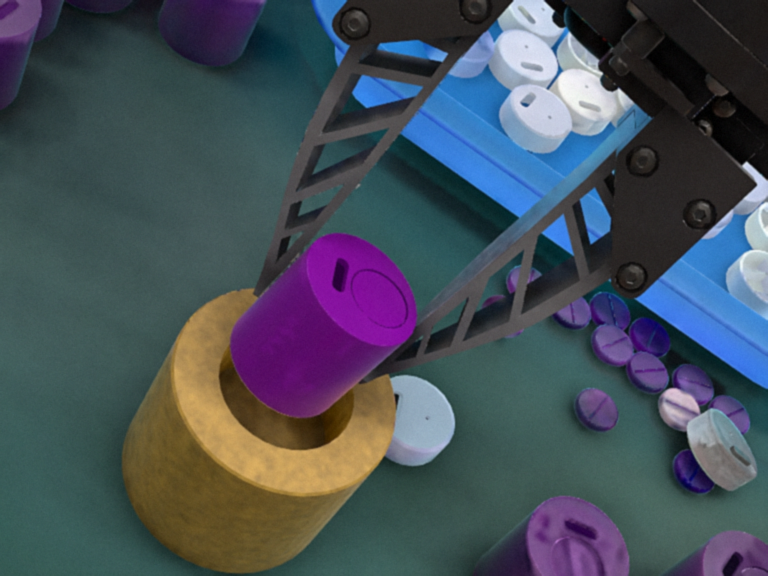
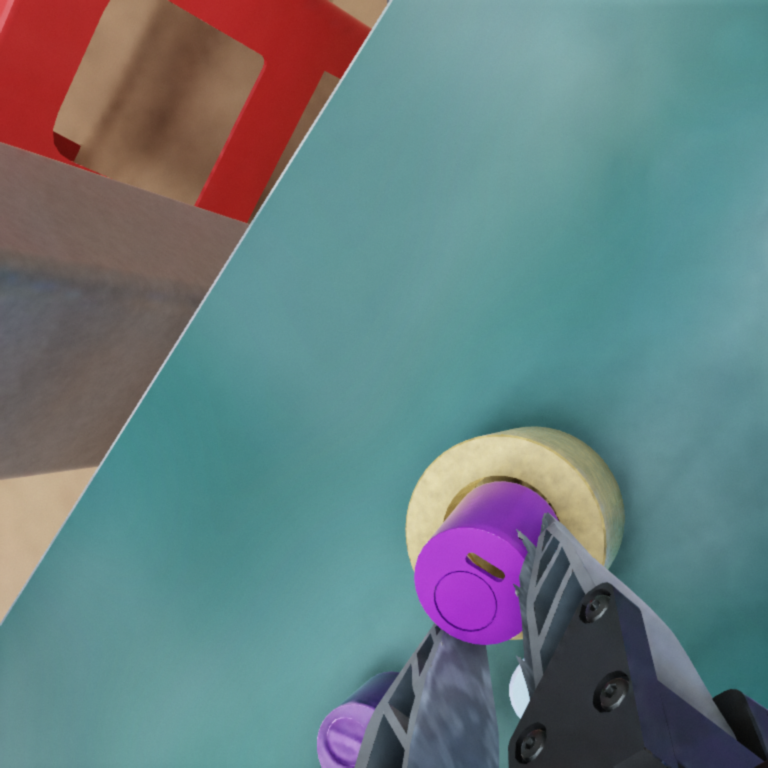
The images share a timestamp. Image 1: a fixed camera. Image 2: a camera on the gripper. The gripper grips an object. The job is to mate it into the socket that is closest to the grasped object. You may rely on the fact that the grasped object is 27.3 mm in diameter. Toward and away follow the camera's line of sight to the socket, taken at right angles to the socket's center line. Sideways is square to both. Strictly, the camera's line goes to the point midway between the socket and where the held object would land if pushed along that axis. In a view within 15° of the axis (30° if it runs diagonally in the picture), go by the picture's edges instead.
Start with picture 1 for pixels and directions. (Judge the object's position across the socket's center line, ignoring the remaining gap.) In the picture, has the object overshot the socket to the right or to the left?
It has overshot to the left.
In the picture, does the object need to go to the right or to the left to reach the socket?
It needs to go to the right.
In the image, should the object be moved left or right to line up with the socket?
Right
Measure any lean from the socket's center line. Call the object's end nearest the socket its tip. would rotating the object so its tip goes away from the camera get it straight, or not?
yes
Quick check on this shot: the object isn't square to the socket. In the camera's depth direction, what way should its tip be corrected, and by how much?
Away from the camera, 9°
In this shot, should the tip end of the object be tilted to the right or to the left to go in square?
It should be tilted to the right.
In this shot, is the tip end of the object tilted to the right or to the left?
It's tilted to the left.
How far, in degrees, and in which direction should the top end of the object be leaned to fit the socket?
9° to the left
